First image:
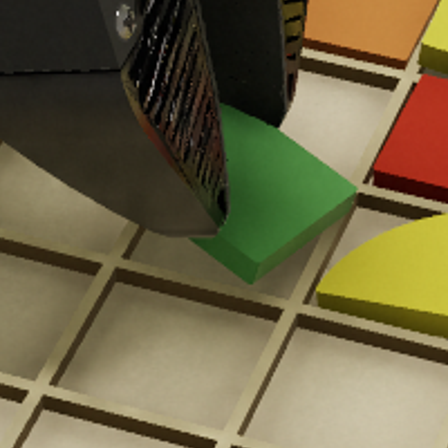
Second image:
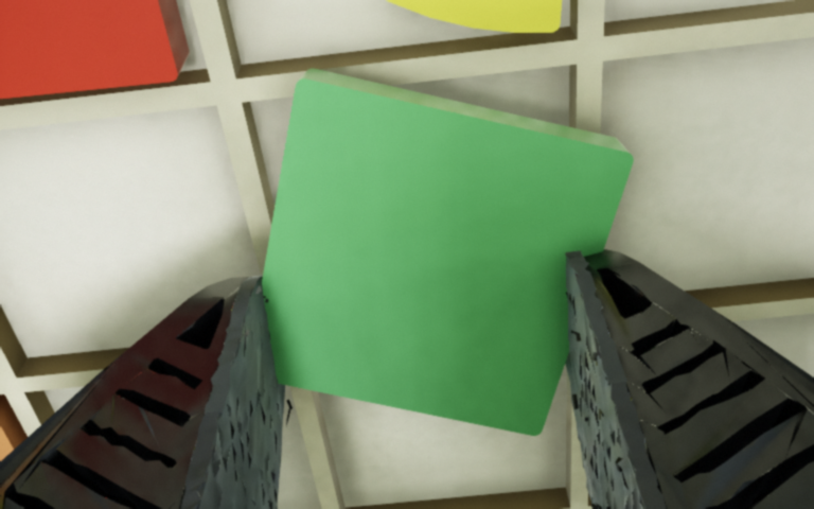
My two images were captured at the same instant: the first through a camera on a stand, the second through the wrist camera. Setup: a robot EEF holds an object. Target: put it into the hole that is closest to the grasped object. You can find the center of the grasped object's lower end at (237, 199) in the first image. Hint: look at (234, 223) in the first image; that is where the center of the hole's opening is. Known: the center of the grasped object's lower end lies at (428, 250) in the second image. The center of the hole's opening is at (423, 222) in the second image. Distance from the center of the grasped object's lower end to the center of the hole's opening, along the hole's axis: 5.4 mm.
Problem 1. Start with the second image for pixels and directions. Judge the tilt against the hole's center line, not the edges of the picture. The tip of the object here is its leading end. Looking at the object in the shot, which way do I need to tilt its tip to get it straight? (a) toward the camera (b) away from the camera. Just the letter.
a
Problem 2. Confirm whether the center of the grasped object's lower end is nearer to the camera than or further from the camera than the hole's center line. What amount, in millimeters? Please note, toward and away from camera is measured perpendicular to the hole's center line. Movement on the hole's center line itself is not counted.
nearer, 1 mm
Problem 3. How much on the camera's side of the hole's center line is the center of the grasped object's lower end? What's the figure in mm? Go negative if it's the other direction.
1
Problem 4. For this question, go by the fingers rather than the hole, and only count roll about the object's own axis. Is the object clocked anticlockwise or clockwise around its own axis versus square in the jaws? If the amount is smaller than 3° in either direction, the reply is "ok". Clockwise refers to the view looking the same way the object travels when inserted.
clockwise
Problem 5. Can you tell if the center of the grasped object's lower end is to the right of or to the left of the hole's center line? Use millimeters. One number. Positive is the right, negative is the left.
0
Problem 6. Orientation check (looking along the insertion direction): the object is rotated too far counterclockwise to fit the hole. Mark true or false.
False
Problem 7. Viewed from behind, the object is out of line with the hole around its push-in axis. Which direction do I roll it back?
Counterclockwise
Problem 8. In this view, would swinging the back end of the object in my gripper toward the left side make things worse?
Yes
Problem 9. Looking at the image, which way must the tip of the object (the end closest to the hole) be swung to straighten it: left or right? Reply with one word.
left
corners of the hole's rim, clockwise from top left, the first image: (182, 149), (346, 188), (289, 300), (119, 258)
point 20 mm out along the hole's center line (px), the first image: (235, 125)
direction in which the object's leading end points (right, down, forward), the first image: [-0.23, 0.70, 0.67]
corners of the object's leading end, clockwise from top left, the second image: (305, 66), (622, 139), (533, 407), (256, 350)
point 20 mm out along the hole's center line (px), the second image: (434, 371)
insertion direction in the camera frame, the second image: [-0.03, -0.57, 0.82]
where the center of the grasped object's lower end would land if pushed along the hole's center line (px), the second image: (426, 217)
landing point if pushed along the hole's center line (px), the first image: (237, 225)
